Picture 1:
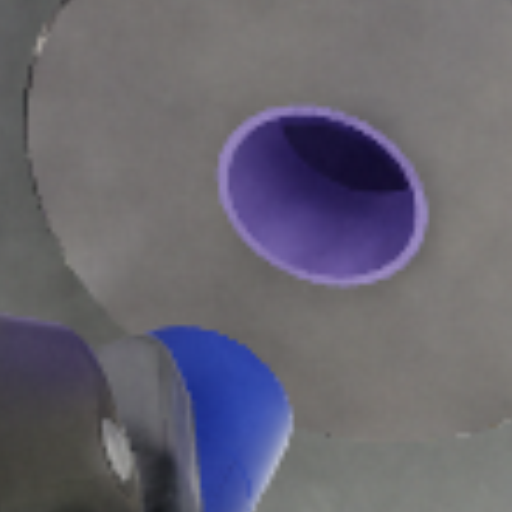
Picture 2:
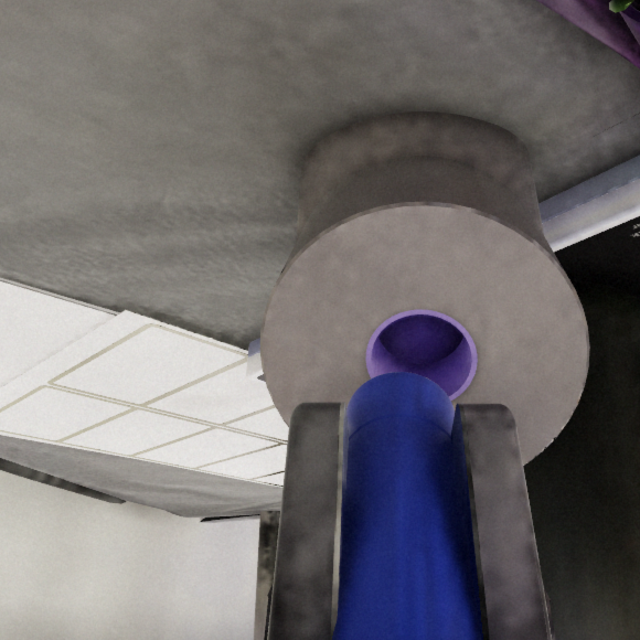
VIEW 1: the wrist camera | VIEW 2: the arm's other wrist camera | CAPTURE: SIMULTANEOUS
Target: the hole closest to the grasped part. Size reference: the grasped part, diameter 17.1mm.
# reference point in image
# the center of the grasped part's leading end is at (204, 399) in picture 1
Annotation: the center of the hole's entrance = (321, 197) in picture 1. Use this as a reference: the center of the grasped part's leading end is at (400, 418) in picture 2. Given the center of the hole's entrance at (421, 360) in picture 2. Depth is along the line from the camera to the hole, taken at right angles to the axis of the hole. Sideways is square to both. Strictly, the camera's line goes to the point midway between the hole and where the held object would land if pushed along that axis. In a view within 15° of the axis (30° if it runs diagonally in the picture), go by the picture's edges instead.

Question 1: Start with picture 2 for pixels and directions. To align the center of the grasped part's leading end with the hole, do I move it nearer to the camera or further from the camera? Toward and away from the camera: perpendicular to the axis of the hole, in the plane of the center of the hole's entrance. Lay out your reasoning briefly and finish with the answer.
Picture 2: leading end at (400, 418), hole at (421, 360)
Picture 1: leading end at (204, 399), hole at (321, 197)
Let g be the gap along the axis, d the offset away from picture 2's camera, and s the offset to the right in picture 2
s ≈ -3.6 mm
In picture 2 it looks 9.0 mm out along the axis: 0.5 g + 0.87 d + 0.02 s = 9.0
In picture 1 it looks 21.3 mm out along the axis: 0.64 g - 0.53 d - 0.55 s = 21.3
Solving: g = 26.3 mm, d = -4.7 mm
=> further
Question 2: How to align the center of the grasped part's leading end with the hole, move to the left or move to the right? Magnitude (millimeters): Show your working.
Leading end at (400, 418), hole at (421, 360)
Gap along the axis ≈ 26.3 mm
Pushed straight in, it lands at (402, 338)
Its miss has a component of 18.4 px to the left
Scale that way ≈ 5.14 px/mm
Offset = 18.4 / 5.14 = 3.6 mm
=> right, 3.6 mm
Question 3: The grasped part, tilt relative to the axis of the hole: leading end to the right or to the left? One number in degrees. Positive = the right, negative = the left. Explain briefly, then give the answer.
Leading end at (400, 418)
30 mm back along its center line: (403, 579)
If it were straight, that would be at (395, 579)
The difference has a component of 7.8 px to the right
At about 8.96 px/mm, that's 7.8 / 8.96 = 0.9 mm
Its tail end leans asin(0.9 / 30) = 2° that way, so its leading end points to the left
=> -2
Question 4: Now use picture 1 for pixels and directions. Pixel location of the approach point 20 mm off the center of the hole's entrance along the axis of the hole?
(256, 321)
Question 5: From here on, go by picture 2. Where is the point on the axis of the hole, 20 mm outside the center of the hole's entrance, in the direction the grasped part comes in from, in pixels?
(422, 421)
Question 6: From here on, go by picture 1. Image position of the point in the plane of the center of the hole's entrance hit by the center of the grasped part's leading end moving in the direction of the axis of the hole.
(292, 233)
